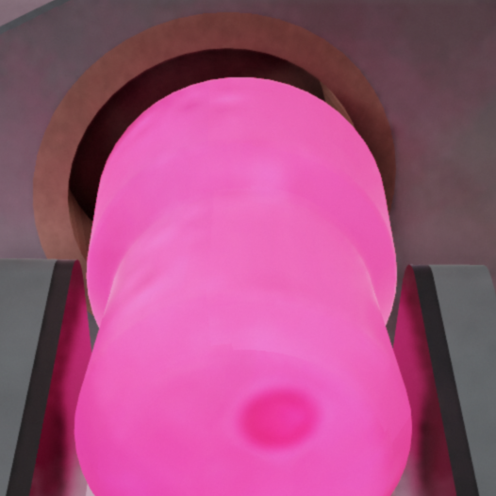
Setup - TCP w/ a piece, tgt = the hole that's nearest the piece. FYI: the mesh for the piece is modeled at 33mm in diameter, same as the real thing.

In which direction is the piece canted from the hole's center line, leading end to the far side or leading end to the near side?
Far side
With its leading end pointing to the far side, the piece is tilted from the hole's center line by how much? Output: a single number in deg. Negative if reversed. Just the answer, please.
4
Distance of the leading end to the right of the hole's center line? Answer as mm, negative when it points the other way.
1.7
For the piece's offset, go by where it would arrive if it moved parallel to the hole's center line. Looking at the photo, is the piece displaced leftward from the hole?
No
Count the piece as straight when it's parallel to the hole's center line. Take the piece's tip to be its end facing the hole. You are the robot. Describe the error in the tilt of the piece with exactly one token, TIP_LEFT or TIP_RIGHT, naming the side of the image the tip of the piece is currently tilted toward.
TIP_RIGHT
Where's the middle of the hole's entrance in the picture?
[220, 196]
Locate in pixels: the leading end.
[241, 208]
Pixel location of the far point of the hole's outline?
[270, 310]
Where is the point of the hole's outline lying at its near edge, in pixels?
[161, 62]
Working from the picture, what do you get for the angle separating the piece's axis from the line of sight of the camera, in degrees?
26°
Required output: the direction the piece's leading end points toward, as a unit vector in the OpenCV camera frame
[-0.03, -0.56, 0.83]
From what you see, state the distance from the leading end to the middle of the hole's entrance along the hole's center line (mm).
4.1 mm
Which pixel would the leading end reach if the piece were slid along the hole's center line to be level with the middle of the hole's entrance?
[235, 193]
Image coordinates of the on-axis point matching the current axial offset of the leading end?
[226, 211]
